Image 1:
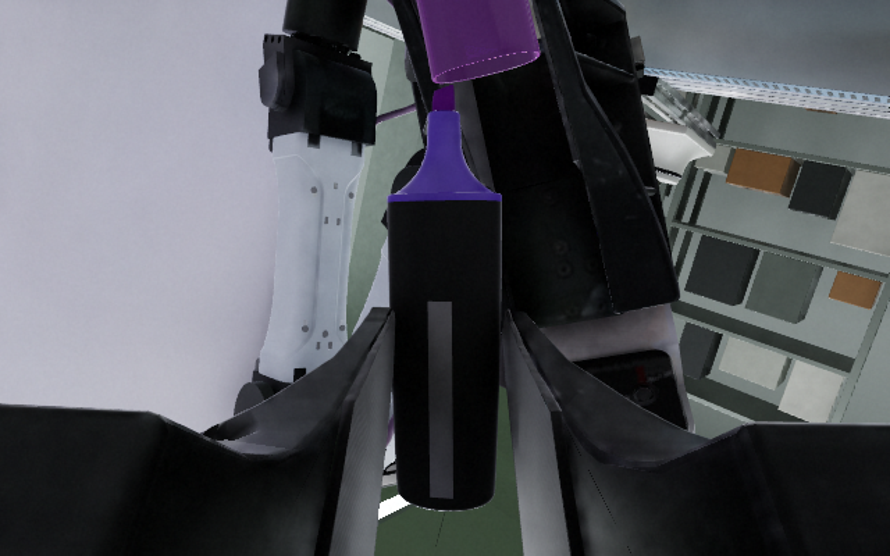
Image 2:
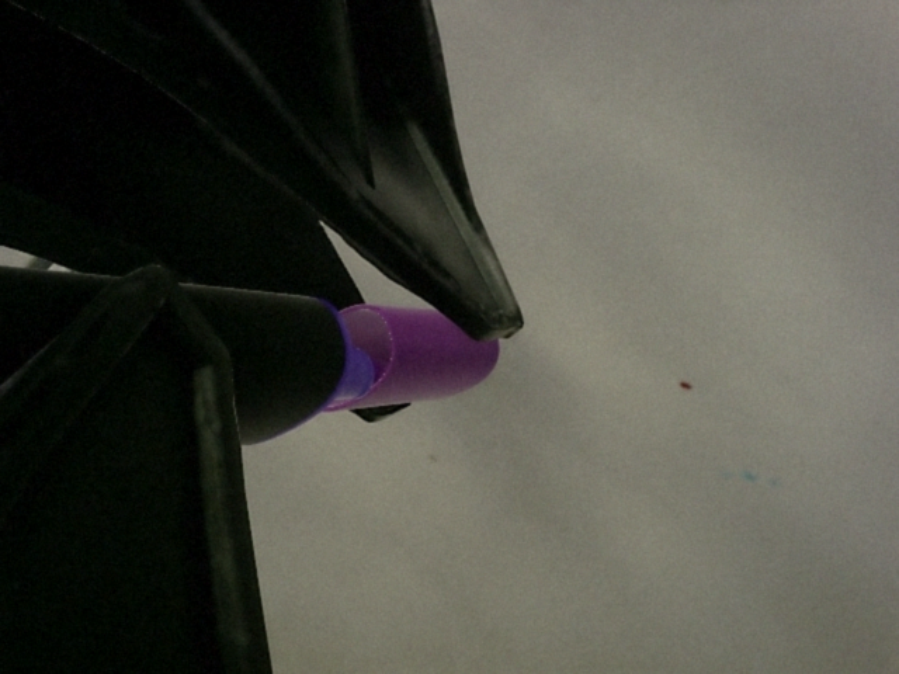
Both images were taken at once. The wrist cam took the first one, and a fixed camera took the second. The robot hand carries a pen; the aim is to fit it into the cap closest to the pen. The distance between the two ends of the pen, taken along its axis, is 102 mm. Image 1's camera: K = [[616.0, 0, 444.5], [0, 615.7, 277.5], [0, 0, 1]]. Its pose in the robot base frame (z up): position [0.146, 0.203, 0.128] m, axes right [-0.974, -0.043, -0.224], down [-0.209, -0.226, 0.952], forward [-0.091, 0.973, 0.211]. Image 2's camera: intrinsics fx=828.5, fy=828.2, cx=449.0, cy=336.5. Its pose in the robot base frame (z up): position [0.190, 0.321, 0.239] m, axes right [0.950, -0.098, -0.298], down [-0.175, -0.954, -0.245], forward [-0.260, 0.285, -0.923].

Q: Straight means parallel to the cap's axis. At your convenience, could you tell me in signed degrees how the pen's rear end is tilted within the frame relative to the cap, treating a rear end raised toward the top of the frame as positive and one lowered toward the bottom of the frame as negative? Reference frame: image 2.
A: +2°

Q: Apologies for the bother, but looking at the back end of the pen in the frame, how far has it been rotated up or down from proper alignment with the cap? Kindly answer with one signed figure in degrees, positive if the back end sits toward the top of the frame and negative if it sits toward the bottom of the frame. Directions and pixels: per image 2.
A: +2°

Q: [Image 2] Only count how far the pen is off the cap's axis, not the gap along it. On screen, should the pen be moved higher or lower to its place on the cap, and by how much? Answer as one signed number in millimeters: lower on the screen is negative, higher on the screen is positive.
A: +3 mm

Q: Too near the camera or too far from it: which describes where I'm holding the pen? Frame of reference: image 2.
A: Too near the camera.

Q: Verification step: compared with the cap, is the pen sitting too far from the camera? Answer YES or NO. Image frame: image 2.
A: NO

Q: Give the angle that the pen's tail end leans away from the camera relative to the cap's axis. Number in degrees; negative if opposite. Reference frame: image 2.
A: -12

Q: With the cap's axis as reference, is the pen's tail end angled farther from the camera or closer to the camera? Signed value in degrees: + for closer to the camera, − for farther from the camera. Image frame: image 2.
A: 12
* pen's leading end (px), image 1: [444, 85]
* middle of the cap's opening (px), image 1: [486, 68]
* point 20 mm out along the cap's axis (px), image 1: [502, 148]
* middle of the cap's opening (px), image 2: [341, 359]
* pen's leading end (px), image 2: [377, 374]
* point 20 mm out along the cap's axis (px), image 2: [246, 362]
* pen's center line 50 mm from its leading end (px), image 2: [127, 371]
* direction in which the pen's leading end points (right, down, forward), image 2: [0.48, 0.04, 0.88]
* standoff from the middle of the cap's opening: 3 mm
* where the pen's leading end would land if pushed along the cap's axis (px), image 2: [390, 373]
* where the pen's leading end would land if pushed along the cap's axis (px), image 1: [441, 72]

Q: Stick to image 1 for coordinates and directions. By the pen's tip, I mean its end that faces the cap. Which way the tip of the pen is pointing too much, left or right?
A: It points too much to the right.
